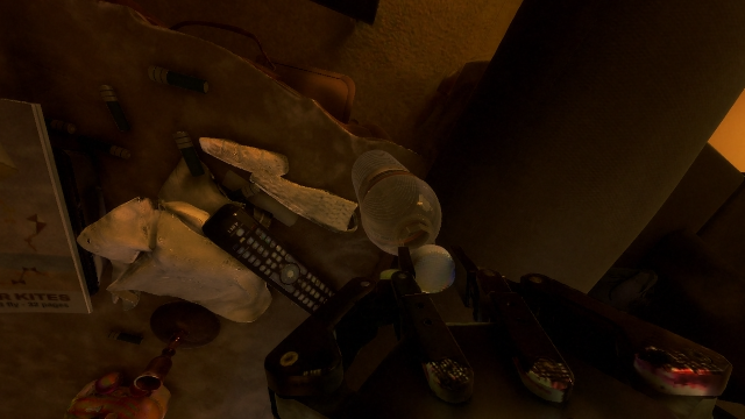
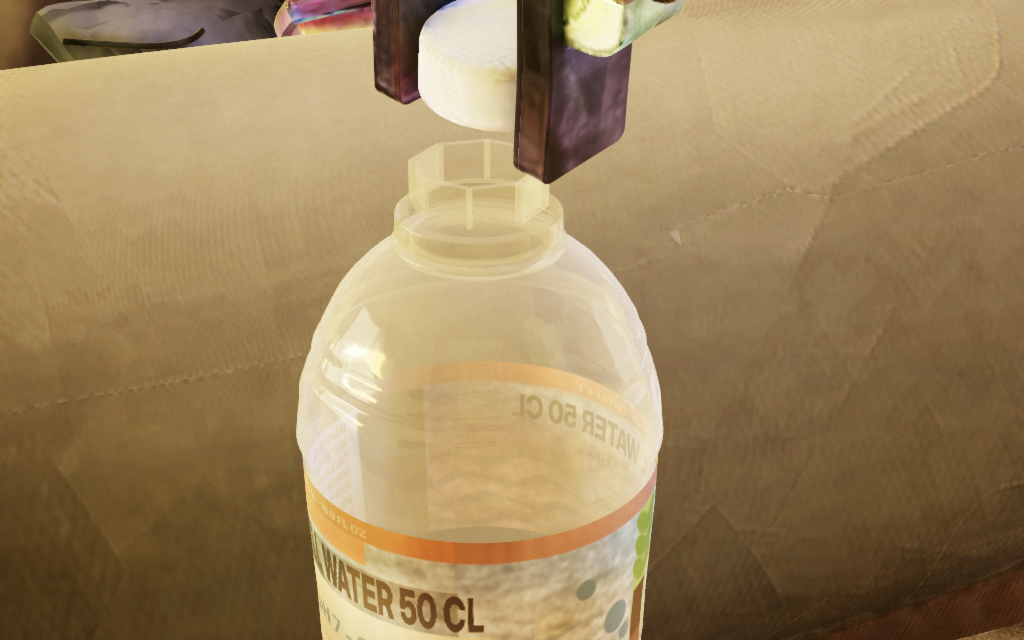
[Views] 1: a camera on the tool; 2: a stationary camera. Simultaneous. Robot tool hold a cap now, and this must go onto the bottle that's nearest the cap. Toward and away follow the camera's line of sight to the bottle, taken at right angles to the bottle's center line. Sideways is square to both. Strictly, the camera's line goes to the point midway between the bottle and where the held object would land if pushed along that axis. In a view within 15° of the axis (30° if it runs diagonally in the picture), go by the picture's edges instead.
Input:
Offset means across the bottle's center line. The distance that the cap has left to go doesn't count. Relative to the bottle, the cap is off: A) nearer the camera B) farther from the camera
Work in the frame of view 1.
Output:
B
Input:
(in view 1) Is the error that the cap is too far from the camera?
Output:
Yes
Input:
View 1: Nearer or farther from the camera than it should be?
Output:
farther
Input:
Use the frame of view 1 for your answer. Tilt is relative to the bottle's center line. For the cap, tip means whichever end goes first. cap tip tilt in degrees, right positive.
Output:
4
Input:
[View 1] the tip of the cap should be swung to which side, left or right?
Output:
left
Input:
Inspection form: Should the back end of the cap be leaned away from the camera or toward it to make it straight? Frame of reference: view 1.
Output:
The back end should be leaned 12° away from the camera.
